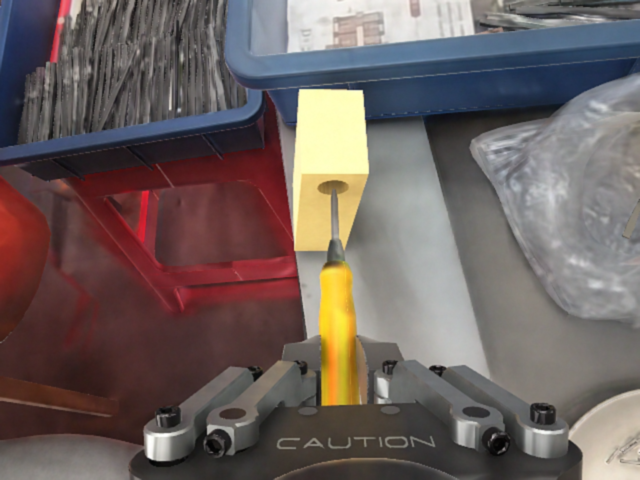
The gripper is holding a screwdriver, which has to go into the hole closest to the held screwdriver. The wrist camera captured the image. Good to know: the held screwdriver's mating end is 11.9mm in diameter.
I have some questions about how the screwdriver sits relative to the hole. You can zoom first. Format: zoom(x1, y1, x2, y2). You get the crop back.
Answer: zoom(260, 140, 400, 280)
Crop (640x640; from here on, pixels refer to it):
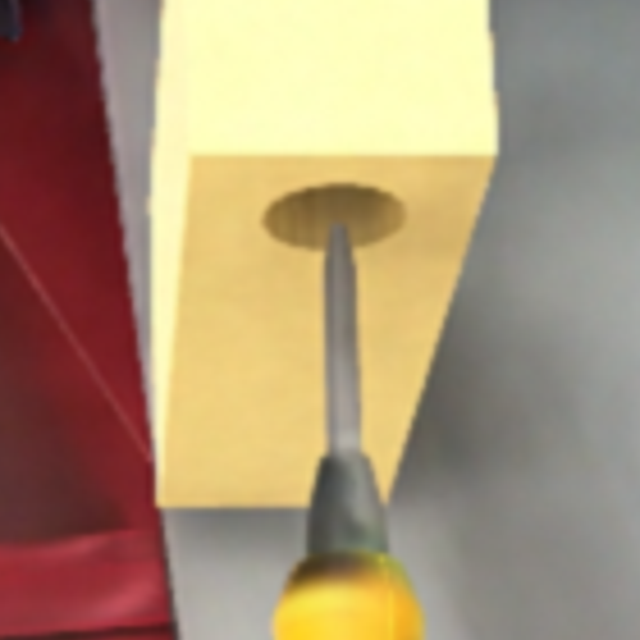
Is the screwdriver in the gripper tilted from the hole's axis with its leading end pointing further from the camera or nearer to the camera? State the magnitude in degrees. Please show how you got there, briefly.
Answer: If it were straight, the screwdriver would be seen about 63° from end-on
It's seen about 59° from end-on
Its rear end leans 63 - 59 = 4° nearer to the camera, so its leading end points further from the camera
=> Further, 4°
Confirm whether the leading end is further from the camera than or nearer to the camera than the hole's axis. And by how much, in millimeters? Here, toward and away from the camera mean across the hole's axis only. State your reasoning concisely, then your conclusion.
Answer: Leading end at [338, 226], hole at [334, 218]
Gap along the axis ≈ 1.4 mm
Pushed straight in, it lands at [337, 214]
Its miss has a component of 4.0 px nearer to the camera
Scale that way ≈ 4.53 px/mm
Offset = 4.0 / 4.53 = 0.9 mm
=> Nearer, 0.9 mm
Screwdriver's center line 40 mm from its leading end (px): [348, 593]
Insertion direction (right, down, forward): [-0.04, -0.93, 0.37]
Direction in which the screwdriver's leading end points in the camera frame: [-0.01, -0.90, 0.44]
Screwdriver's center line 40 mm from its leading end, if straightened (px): [357, 604]
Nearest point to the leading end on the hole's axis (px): [335, 230]
